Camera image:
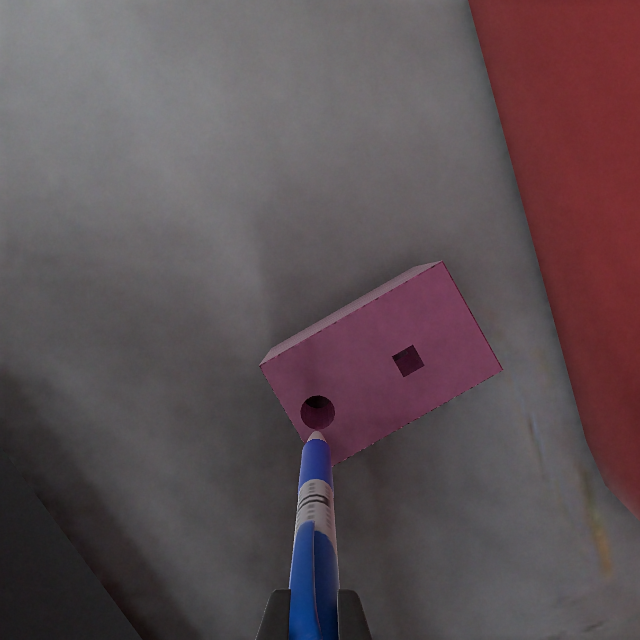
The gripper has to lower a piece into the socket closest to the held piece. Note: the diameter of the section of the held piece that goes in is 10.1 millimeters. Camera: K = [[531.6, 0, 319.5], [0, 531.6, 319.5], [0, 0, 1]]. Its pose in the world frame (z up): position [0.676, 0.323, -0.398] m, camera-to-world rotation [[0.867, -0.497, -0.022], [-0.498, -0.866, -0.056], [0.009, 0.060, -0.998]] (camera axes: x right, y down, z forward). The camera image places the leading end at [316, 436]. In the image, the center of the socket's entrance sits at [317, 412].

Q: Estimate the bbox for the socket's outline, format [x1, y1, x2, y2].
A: [300, 395, 335, 429]
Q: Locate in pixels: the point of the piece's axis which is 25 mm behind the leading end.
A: [316, 455]
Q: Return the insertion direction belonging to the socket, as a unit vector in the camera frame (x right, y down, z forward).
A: [-0.01, -0.06, 1.00]
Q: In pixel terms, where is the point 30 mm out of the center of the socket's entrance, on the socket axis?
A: [318, 432]
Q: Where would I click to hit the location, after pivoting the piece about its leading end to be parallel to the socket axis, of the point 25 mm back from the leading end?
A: [316, 456]
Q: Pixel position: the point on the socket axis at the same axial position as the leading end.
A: [317, 414]
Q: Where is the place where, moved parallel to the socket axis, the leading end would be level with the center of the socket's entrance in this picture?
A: [316, 434]
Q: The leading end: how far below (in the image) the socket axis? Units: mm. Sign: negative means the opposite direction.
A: 9
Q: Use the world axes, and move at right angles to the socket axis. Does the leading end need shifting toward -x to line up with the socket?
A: no
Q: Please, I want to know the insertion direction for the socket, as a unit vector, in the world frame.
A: [0.00, 0.00, -1.00]
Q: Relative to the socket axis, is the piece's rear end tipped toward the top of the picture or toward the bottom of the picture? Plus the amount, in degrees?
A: 0°
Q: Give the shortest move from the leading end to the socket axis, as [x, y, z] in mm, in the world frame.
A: [4.7, 7.4, 0.0]
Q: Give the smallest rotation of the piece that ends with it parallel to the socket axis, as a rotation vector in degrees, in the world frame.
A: [0, 0, 0]
